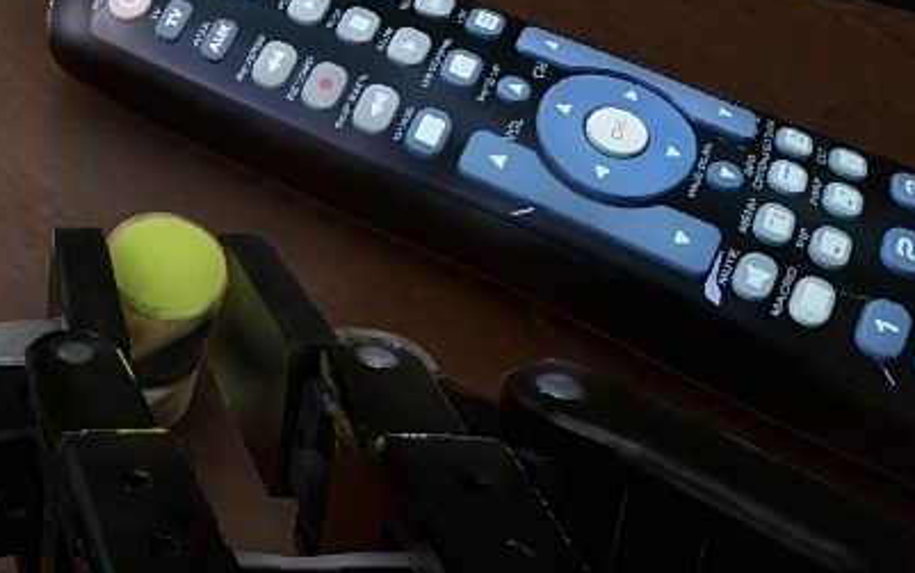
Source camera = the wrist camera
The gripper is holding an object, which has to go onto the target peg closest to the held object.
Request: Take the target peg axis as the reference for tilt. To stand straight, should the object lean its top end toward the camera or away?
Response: toward
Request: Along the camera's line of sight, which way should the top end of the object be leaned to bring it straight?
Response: Toward the camera
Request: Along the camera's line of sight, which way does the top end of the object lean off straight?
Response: Away from the camera
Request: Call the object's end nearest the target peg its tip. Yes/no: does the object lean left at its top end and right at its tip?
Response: no
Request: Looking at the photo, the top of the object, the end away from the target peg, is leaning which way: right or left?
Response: right
